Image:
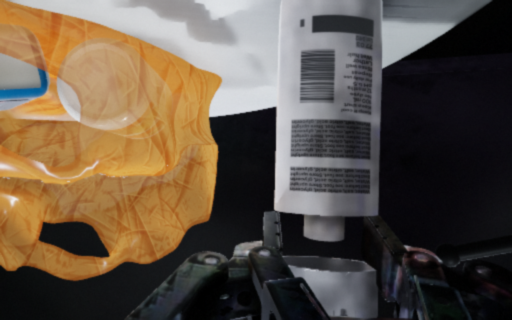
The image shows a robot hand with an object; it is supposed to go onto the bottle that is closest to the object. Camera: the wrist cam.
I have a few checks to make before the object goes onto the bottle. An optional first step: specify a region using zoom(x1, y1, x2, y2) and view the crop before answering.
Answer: zoom(260, 180, 400, 320)
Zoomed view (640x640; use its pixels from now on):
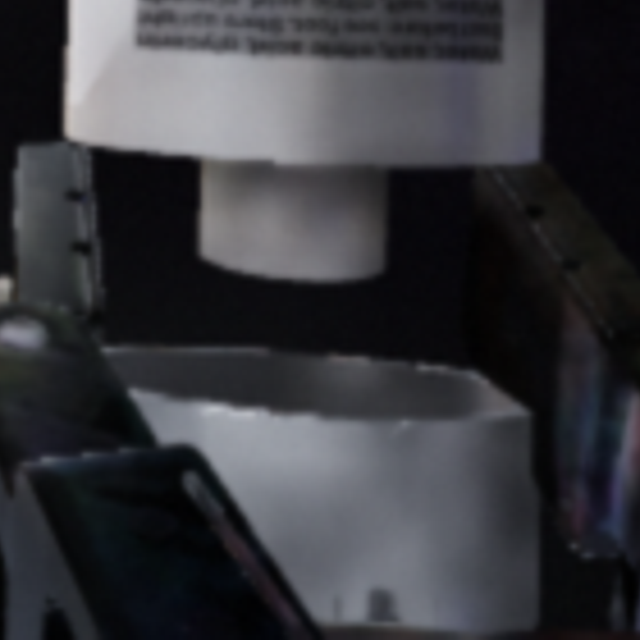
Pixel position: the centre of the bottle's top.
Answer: [291, 261]
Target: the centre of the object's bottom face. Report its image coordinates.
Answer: [292, 377]
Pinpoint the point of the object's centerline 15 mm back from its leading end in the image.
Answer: [286, 535]
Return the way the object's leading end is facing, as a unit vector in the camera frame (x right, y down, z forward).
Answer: [0.05, -0.99, 0.09]
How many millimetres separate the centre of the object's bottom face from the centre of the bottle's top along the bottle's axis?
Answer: 11.2 mm
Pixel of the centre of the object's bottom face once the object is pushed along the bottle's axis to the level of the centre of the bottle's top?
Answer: [294, 263]
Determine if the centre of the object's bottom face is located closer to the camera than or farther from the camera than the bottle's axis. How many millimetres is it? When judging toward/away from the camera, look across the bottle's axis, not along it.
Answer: Hard to tell from this view: probably between 7.0 mm closer and 3.0 mm farther. A closer look or another angle would help.
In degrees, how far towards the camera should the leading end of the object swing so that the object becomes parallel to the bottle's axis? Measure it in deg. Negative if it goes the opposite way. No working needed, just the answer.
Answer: +3
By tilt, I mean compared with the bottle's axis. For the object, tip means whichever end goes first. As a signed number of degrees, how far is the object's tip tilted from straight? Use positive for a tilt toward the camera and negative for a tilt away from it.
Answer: -3°
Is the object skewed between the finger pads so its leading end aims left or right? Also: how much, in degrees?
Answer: Right, 1°
